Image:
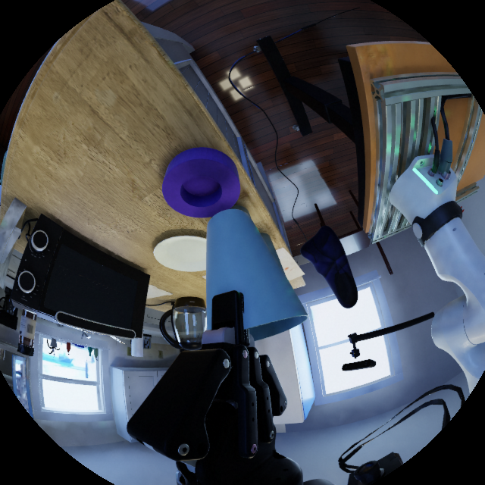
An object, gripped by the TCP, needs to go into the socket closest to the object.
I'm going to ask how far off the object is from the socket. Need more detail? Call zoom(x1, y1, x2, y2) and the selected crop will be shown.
zoom(150, 120, 410, 380)
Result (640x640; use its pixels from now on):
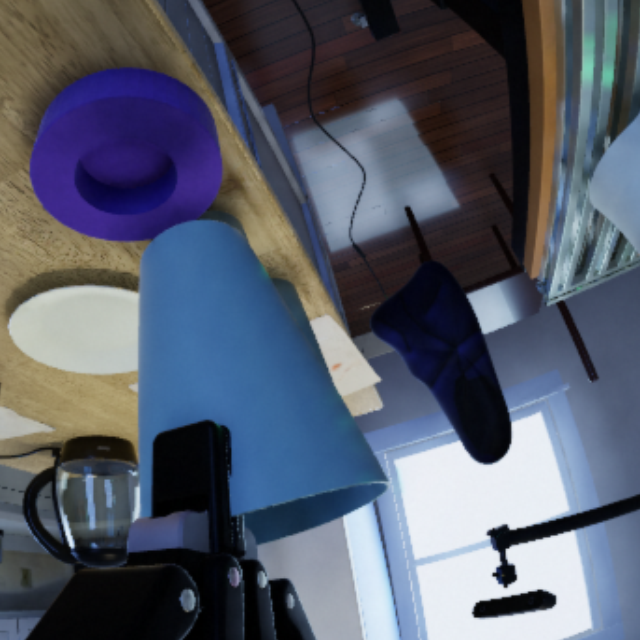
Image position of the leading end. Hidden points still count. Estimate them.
(194, 259)
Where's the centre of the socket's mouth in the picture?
(125, 179)
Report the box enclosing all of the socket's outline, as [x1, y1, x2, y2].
[74, 138, 177, 214]
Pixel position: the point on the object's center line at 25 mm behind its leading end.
(205, 299)
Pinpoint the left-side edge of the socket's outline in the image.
(74, 181)
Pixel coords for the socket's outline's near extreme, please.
(122, 138)
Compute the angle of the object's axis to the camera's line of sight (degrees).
48
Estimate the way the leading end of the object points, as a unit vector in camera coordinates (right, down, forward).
[-0.24, -0.77, 0.59]
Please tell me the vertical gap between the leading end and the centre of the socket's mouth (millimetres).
70
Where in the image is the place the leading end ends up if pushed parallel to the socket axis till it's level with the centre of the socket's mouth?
(186, 163)
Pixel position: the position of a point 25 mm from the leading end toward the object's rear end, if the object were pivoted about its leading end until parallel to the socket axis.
(198, 303)
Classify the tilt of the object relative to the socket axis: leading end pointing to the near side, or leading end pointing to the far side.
far side
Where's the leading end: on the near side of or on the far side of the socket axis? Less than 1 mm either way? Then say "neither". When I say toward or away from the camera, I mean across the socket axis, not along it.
near side
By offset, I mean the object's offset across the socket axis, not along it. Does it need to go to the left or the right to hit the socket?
left
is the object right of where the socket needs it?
yes
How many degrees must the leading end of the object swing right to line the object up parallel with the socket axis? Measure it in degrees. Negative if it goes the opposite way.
7
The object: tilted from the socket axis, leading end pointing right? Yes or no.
no
